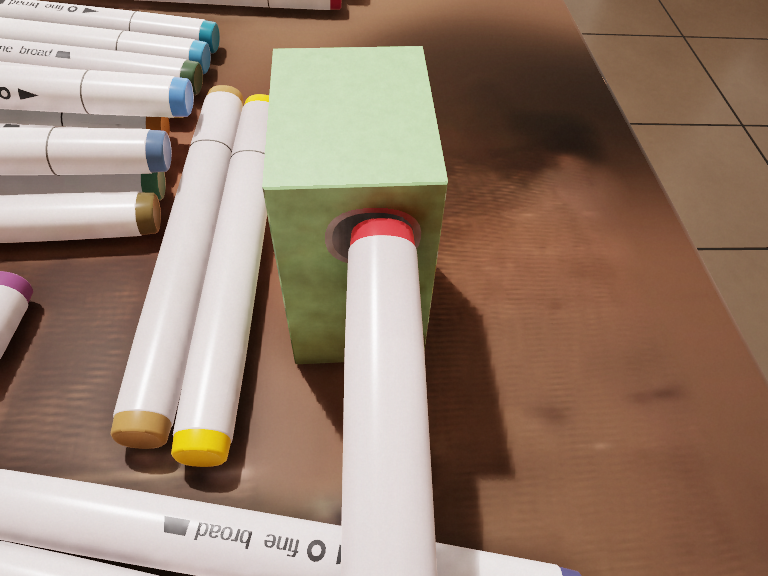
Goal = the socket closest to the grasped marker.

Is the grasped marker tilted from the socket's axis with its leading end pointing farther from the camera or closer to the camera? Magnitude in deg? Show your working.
Leading end at (382, 233)
50 mm back along its center line: (386, 448)
If it were straight, that would be at (399, 439)
The difference has a component of 9.6 px farther from the camera
At about 2.2 px/mm, that's 9.6 / 2.2 = 4.4 mm
Its tail end leans asin(4.4 / 50) = 5° that way, so its leading end points closer to the camera
Answer: closer, 5 degrees
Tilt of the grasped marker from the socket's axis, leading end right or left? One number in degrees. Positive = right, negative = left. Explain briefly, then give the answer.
Leading end at (382, 233)
50 mm back along its center line: (386, 448)
If it were straight, that would be at (399, 439)
The difference has a component of 14.2 px left
At about 5.47 px/mm, that's 14.2 / 5.47 = 2.6 mm
Its tail end leans asin(2.6 / 50) = 3° that way, so its leading end points right
Answer: 3
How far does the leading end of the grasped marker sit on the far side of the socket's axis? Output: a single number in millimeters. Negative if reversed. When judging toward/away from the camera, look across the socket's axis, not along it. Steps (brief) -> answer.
Leading end at (382, 233), socket at (373, 238)
Gap along the axis ≈ 1.8 mm
Pushed straight in, it lands at (381, 227)
Its miss has a component of 9.9 px closer to the camera
Scale that way ≈ 2.9 px/mm
Offset = 9.9 / 2.9 = 3.4 mm
Answer: -3.4
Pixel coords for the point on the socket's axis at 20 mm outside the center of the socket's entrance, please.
(378, 307)
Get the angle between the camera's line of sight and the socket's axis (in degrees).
48 degrees
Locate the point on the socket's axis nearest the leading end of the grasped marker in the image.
(373, 244)
